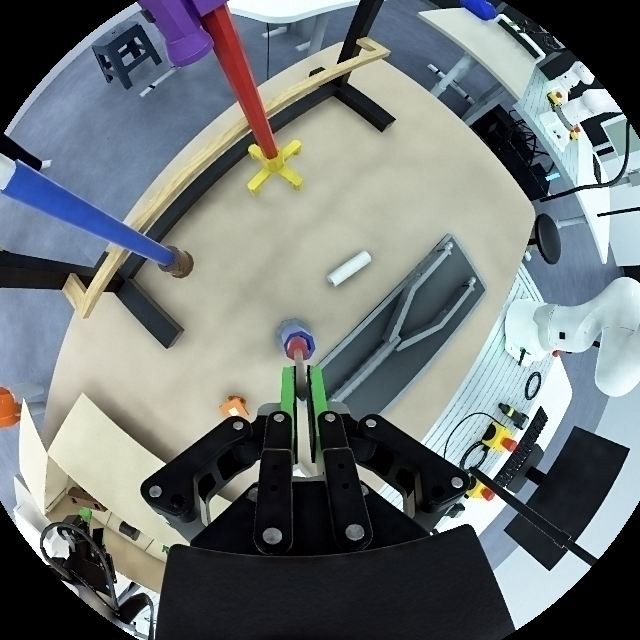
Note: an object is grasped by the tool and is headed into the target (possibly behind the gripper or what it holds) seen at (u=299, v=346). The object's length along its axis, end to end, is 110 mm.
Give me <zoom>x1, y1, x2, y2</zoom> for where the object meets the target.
<zoom>240, 290, 340, 390</zoom>
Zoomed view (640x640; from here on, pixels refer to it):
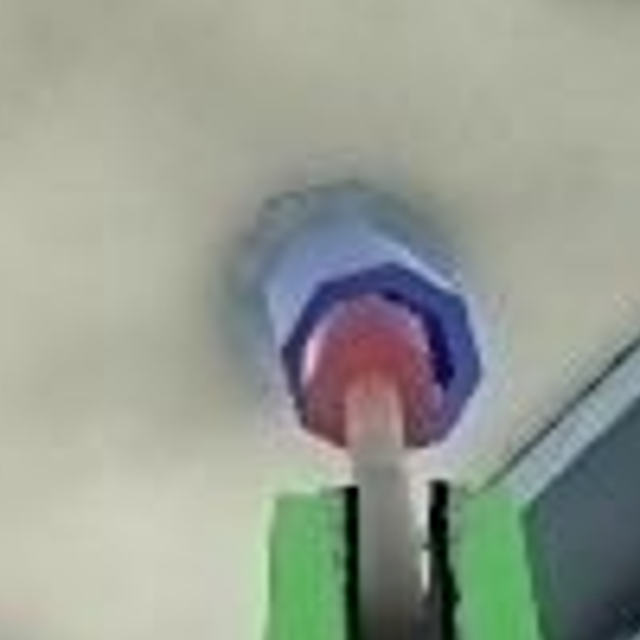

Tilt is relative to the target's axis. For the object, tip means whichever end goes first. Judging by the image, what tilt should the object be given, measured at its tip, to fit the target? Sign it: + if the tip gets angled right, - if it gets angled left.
-4°

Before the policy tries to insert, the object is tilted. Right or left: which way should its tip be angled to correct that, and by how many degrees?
Left, 4 degrees

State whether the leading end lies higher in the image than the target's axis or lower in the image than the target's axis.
higher

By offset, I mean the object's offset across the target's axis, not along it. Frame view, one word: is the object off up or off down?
up

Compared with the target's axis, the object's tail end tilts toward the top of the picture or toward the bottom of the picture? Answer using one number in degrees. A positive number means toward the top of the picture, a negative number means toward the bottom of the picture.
-7

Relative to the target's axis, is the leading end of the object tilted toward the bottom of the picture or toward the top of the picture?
up
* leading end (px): (368, 354)
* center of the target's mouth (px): (382, 363)
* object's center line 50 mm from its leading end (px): (378, 468)
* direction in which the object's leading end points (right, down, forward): [-0.11, -0.18, 0.98]

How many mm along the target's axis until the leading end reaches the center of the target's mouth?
Hard to tell from nearly end-on: roughly 0 to 10 mm. A look from the side would settle it.
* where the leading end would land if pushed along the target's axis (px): (365, 348)
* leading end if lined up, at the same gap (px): (386, 370)
